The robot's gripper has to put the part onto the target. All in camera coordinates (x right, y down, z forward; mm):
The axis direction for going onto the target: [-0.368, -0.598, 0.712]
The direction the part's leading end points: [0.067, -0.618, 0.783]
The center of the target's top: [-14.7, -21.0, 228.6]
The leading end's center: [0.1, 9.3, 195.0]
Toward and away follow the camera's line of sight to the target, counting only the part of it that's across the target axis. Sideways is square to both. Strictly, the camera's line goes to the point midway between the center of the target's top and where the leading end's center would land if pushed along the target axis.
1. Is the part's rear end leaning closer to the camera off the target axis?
yes

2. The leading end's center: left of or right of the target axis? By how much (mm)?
3.2 mm left

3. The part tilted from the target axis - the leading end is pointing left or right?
right
